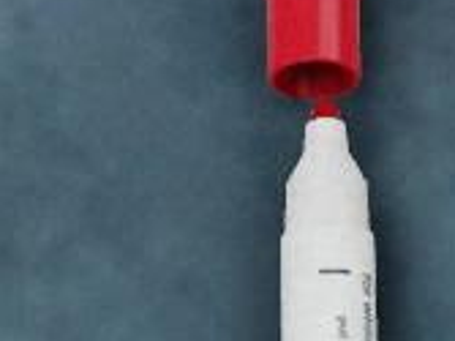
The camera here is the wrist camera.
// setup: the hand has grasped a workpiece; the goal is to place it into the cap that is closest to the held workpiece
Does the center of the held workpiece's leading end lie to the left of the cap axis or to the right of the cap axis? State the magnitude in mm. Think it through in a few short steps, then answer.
Leading end at (325, 95), cap at (314, 80)
Gap along the axis ≈ 4.0 mm
Pushed straight in, it lands at (324, 75)
Its miss has a component of 10.6 px to the right
Scale that way ≈ 6.04 px/mm
Offset = 10.6 / 6.04 = 1.8 mm
Final answer: 1.8 mm right
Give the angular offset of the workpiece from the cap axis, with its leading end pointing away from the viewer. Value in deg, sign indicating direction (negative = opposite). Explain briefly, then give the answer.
Leading end at (325, 95)
30 mm back along its center line: (327, 261)
If it were straight, that would be at (329, 262)
The difference has a component of 1.3 px toward the viewer
At about 1.85 px/mm, that's 1.3 / 1.85 = 0.7 mm
Its back end leans asin(0.7 / 30) = 1° that way, so its leading end points away from the viewer
Final answer: 1
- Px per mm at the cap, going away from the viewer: 2.7
